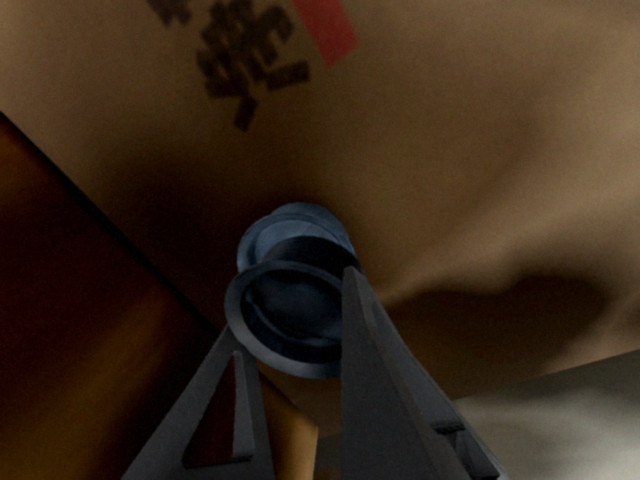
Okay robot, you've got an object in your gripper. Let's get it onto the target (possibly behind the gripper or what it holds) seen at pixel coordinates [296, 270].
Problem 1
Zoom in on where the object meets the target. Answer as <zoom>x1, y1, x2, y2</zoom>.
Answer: <zoom>180, 130, 460, 410</zoom>
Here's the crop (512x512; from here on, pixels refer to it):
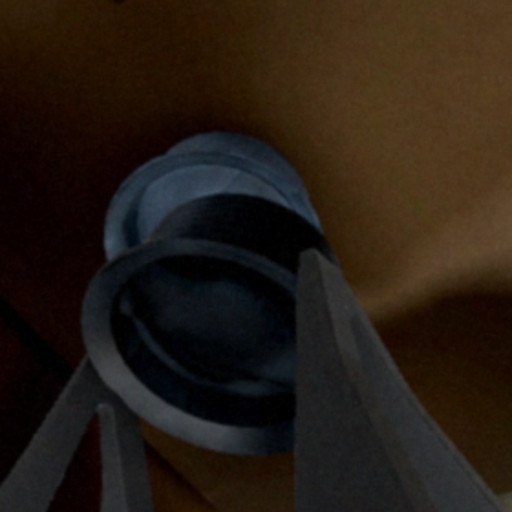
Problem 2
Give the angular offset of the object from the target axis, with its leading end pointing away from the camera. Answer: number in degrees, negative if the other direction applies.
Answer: -4.7
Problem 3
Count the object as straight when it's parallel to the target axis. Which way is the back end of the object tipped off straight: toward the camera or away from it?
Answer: The back end is tipped away from the camera.
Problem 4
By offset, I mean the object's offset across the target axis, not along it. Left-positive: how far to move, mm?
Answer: 12.5 mm
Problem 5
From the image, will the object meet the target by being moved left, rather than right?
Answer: Yes
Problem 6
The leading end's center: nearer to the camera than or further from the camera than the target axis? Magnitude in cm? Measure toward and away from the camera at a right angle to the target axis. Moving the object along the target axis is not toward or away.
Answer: 0.24 cm further
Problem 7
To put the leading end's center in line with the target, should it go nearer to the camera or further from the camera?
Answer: nearer
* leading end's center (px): [244, 279]
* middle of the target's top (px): [212, 256]
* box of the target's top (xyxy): [103, 150, 325, 342]
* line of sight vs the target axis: 34.0°
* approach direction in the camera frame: [0.09, -0.43, 0.90]
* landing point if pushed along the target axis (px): [246, 271]
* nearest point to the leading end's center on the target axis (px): [209, 264]
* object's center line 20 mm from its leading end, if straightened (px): [236, 319]
